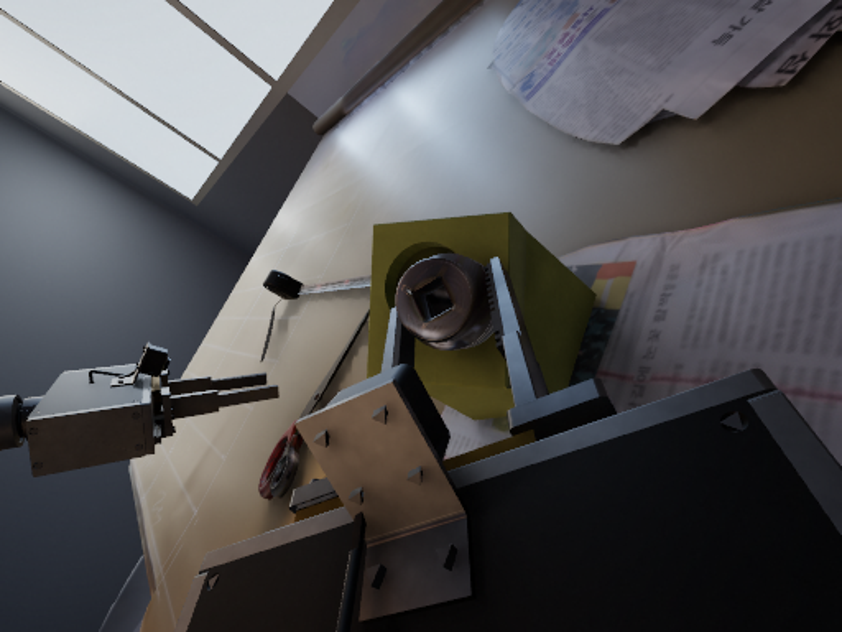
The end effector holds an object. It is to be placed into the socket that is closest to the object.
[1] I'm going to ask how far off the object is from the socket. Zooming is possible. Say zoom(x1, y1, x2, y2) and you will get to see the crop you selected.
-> zoom(320, 200, 610, 490)
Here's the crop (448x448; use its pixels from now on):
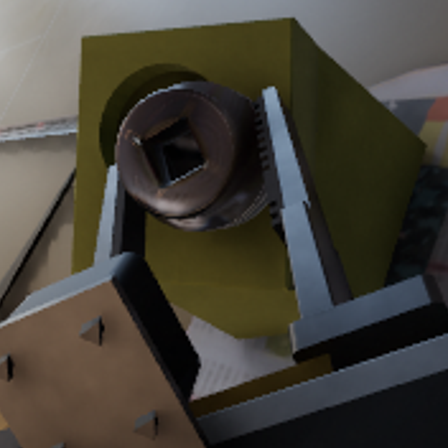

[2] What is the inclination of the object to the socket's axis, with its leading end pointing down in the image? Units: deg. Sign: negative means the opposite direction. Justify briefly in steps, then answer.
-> Leading end at (216, 159)
30 mm back along its center line: (183, 154)
If it were straight, that would be at (179, 148)
The difference has a component of 4.8 px down in the image
At about 3.66 px/mm, that's 4.8 / 3.66 = 1.3 mm
Its rear end leans asin(1.3 / 30) = 2° that way, so its leading end points up in the image
=> -2

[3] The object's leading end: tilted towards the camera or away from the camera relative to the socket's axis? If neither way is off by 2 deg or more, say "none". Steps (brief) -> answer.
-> If it were straight, the object would be seen about 21° from end-on
It's seen about 17° from end-on
Its rear end leans 21 - 17 = 4° towards the camera, so its leading end points away from the camera
=> Away

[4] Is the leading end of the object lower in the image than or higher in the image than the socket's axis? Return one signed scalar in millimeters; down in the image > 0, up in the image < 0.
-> 2.9

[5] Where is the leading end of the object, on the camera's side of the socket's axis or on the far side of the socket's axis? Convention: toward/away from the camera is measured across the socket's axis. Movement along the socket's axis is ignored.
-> Camera's side

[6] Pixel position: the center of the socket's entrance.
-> (159, 131)

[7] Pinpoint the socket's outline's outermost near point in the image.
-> (221, 151)

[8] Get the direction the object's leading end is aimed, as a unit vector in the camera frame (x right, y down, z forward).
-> [0.37, 0.02, 0.93]

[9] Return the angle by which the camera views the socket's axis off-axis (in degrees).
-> 25

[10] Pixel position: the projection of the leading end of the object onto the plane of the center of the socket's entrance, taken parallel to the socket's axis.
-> (218, 160)

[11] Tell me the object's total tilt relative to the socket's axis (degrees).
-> 4
